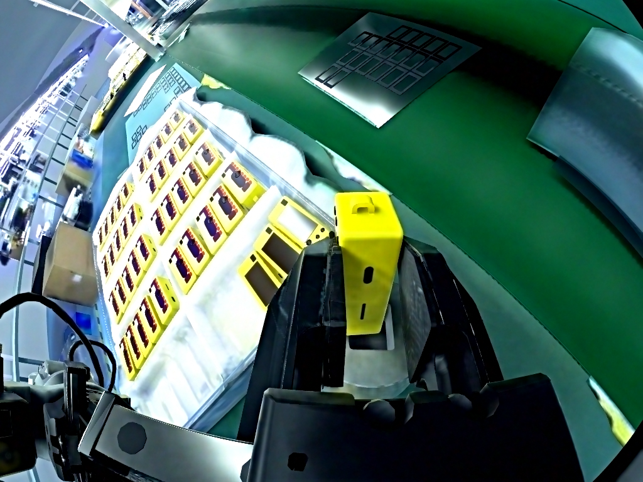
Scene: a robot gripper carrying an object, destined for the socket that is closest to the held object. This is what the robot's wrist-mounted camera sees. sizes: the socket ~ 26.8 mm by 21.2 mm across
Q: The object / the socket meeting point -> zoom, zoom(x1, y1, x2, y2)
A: zoom(220, 130, 490, 400)
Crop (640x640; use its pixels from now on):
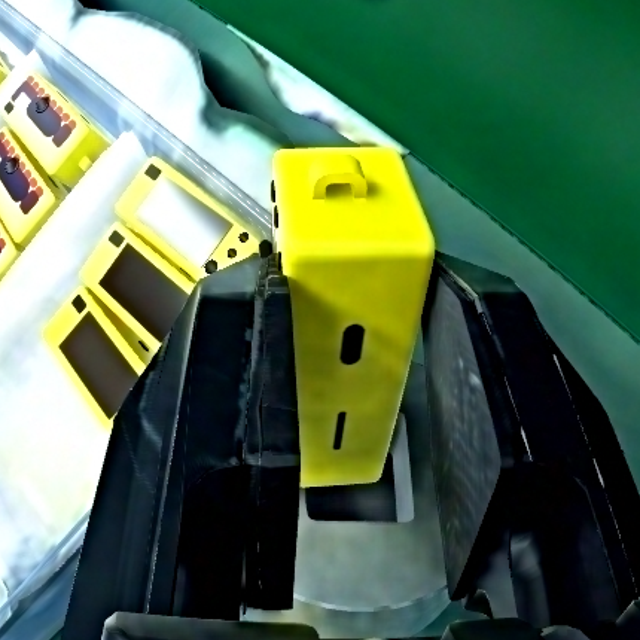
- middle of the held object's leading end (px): (323, 435)
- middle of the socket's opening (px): (358, 462)
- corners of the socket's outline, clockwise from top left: (306, 408), (404, 411), (414, 521), (305, 520)
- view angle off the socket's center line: 33°
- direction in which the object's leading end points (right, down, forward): [0.03, 0.75, 0.66]
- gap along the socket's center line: 1.4 mm
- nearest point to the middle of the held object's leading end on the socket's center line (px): (359, 459)
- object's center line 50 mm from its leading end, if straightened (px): (351, 247)

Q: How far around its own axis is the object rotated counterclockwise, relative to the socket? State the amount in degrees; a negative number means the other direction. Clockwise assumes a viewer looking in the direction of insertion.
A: 6

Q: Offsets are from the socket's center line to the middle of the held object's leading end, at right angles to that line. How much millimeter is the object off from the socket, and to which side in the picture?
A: 8.2 mm to the left

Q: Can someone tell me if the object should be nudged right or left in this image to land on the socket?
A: It should be nudged right.

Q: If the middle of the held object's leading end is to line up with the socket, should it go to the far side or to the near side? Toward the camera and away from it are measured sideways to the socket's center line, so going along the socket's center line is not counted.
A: near side

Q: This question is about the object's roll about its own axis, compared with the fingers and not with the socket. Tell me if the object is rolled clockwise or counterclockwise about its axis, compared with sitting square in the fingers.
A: counterclockwise

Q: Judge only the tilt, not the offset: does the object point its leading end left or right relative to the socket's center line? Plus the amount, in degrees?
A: right, 1°
